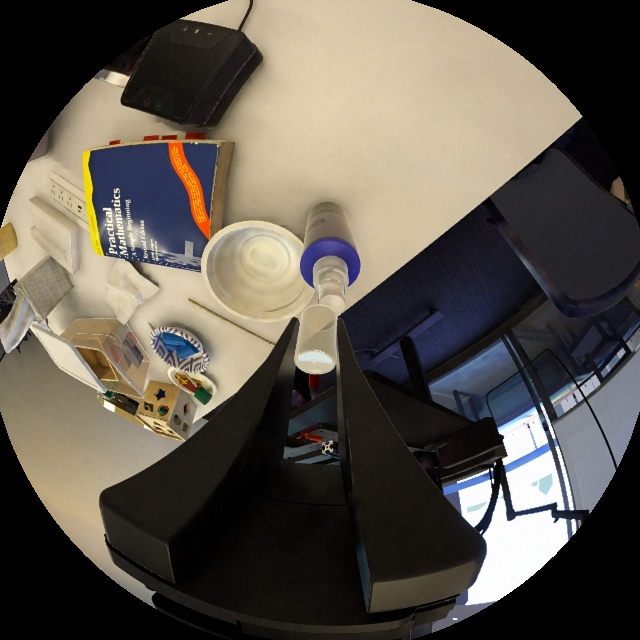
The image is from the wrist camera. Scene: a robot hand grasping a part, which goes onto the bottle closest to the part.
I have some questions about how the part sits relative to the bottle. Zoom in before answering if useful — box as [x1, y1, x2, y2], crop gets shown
[270, 290, 380, 400]
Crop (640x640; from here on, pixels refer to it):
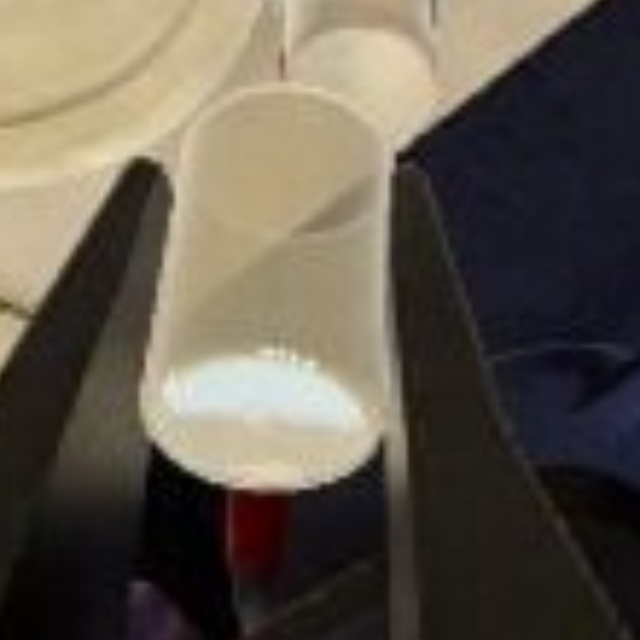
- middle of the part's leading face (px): (287, 165)
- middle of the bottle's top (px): (361, 93)
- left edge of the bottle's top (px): (283, 94)
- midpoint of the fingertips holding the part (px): (271, 178)
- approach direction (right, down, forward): [0.01, -0.67, 0.74]
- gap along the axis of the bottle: 12.6 mm
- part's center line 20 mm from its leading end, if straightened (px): (285, 308)
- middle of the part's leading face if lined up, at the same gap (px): (365, 168)
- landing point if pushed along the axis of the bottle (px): (288, 90)
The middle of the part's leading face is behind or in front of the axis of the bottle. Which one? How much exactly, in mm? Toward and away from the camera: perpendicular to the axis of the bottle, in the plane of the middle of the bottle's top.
0.6 mm in front
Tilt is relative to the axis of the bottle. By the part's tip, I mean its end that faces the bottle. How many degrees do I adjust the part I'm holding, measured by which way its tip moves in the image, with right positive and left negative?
-3°
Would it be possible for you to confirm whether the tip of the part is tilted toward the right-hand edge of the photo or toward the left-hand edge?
It is tilted toward the right-hand edge.
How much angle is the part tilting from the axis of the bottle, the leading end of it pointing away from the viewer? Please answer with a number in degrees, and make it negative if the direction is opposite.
-1
